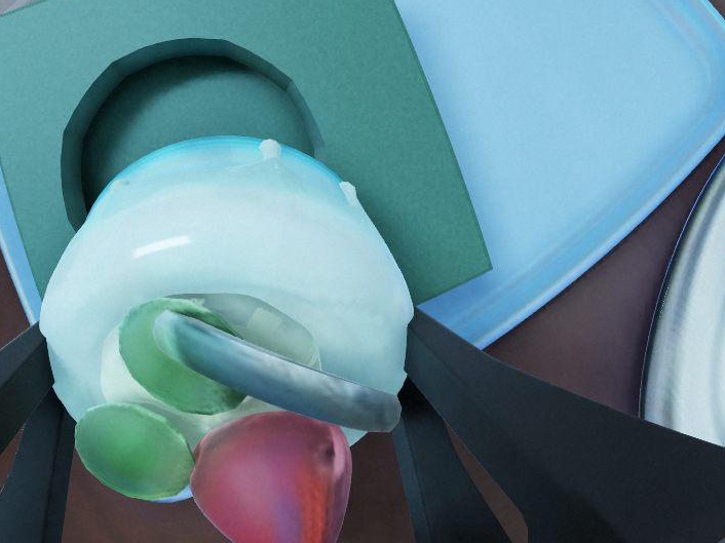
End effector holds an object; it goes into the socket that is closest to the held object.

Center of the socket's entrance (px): x=190, y=169
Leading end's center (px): x=227, y=275
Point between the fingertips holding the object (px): x=227, y=330
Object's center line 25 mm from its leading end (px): x=227, y=347
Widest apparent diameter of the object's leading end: 297 px
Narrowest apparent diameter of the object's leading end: 244 px
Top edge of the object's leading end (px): x=227, y=133
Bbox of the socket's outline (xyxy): [61, 38, 325, 301]
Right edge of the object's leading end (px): x=376, y=269
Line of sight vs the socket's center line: 5°
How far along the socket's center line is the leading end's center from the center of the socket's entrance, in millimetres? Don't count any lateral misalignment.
Hard to tell when looking along the axis: about 8 to 23 mm. A look from the side would settle it.
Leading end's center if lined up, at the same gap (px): x=184, y=167
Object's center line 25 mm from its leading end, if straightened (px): x=225, y=298
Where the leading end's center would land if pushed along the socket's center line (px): x=228, y=264
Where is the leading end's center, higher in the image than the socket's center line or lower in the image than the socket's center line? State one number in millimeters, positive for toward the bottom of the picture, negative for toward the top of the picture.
24.4
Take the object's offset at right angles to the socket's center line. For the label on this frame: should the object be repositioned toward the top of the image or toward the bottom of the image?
Top
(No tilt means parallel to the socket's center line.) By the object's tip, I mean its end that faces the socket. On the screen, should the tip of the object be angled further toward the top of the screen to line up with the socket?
No
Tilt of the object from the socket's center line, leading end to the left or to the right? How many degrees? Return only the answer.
Left, 1°
